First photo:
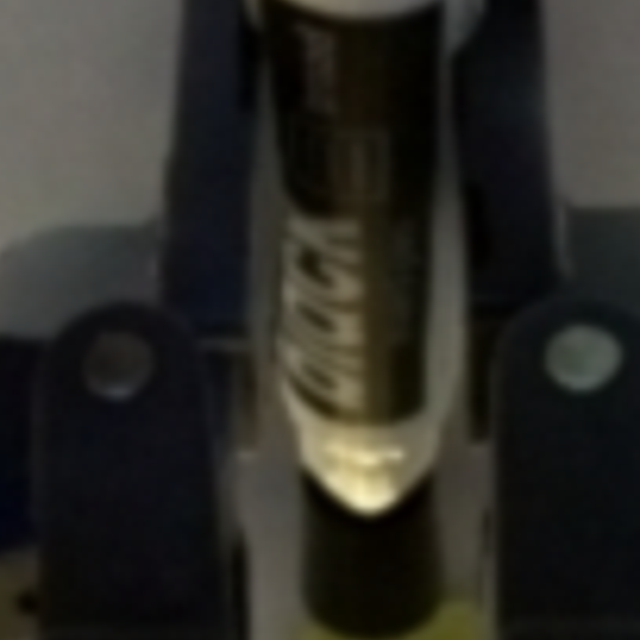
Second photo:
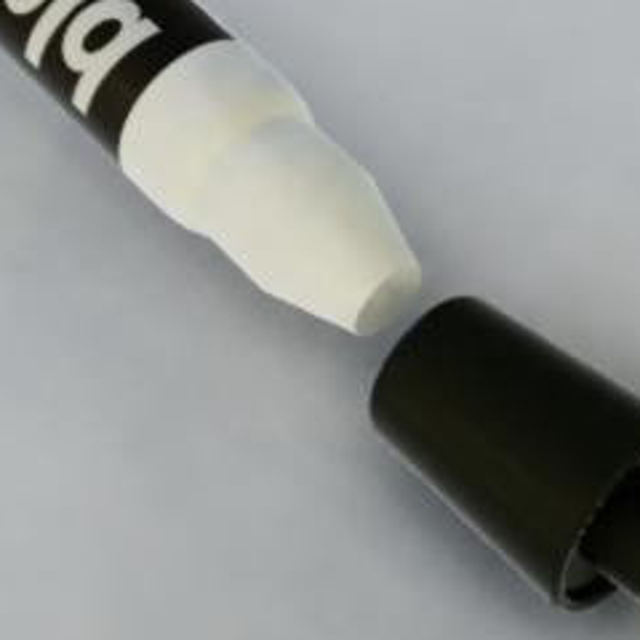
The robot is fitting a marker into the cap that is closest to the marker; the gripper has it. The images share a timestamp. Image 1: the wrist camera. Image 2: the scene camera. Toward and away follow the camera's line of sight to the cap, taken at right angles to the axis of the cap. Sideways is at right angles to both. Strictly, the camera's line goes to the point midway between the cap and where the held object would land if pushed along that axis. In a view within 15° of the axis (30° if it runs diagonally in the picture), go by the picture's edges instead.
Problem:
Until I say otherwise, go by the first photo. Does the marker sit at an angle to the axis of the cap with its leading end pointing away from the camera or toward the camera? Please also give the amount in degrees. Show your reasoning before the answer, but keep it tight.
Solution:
If it were straight, the marker would be seen about 35° from end-on
It's seen about 26° from end-on
Its rear end leans 35 - 26 = 9° toward the camera, so its leading end points away from the camera
So: 9° away
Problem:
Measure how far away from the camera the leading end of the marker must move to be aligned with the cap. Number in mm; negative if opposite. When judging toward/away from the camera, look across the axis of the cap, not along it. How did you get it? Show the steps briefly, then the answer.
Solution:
The first photo: leading end at [369, 476], cap at [367, 475]
The second photo: leading end at [388, 301], cap at [431, 368]
Let g be the gap along the axis, d the offset away from the first photo's camera, and s the offset to the right in the first photo
s ≈ 0.1 mm
In the first photo it looks -0.1 mm out along the axis: 0.57 g + 0.82 d = -0.1
In the second photo it looks 6.6 mm out along the axis: 0.89 g - 0.39 d - 0.25 s = 6.6
Solving: g = 5.7 mm, d = -4.1 mm
So: 4.1
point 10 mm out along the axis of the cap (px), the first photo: [365, 423]
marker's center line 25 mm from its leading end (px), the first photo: [368, 367]
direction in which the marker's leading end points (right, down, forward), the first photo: [0.01, 0.69, 0.73]
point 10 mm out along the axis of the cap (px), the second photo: [354, 308]
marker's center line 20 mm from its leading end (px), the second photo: [247, 166]
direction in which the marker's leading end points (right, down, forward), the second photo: [0.64, 0.62, -0.45]
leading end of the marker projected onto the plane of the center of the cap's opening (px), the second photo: [434, 335]
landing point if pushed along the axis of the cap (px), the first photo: [370, 505]
